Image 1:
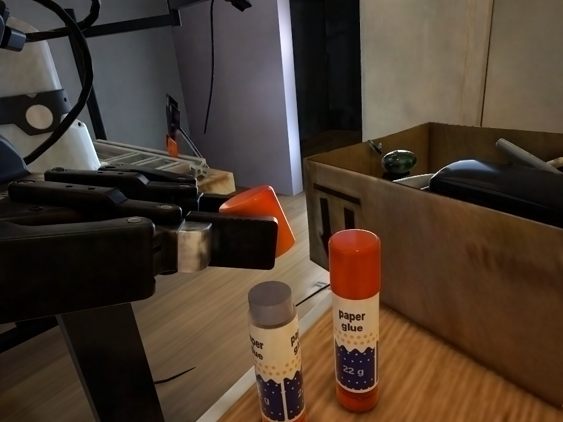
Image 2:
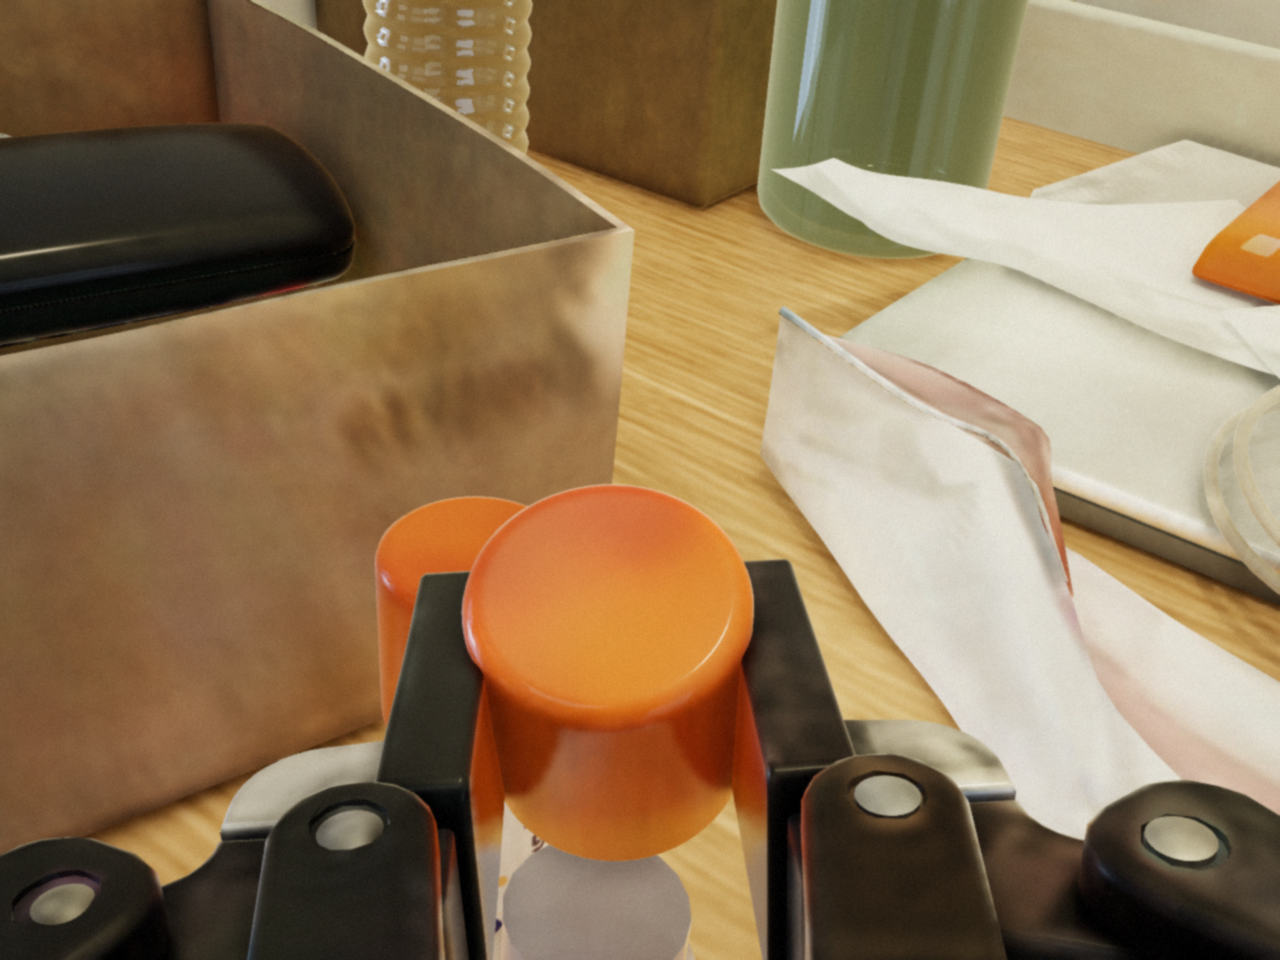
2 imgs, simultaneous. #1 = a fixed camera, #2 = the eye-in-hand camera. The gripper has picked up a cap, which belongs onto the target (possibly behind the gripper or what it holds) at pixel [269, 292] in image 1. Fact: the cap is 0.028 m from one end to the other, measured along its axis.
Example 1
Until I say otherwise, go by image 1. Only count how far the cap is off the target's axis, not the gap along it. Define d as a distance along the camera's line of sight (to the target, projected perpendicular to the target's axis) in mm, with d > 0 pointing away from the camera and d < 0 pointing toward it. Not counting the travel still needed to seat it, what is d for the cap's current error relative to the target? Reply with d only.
-1.1
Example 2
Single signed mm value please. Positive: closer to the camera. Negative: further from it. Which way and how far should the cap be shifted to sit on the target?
-1.1
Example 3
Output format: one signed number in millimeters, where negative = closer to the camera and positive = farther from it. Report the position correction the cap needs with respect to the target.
1.1
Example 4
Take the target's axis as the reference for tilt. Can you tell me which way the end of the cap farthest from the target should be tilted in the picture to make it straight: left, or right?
Right
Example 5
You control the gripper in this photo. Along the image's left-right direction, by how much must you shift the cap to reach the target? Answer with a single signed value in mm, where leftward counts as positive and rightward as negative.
+2.1 mm
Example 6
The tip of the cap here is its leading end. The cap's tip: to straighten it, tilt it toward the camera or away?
Away, by 7°.
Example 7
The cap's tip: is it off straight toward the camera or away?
Toward, by 7°.
